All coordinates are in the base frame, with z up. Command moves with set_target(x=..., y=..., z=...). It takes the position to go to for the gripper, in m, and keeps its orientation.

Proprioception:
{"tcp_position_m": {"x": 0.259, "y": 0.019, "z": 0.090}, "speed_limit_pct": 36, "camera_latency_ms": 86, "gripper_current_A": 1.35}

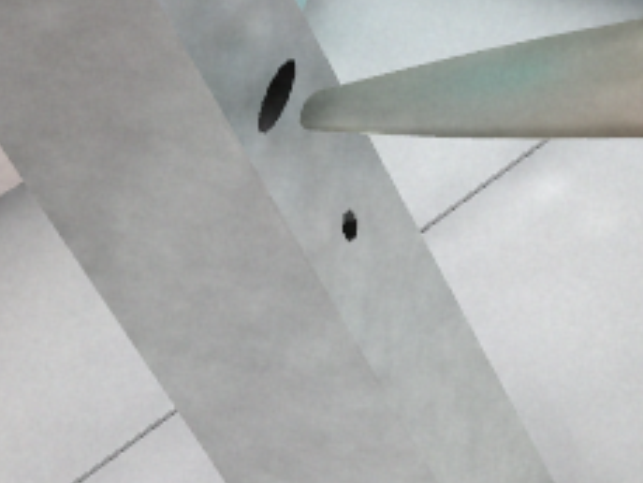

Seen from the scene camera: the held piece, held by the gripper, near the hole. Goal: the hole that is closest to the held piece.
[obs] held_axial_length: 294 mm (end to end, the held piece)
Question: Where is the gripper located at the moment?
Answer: {"x": 0.259, "y": 0.019, "z": 0.090}
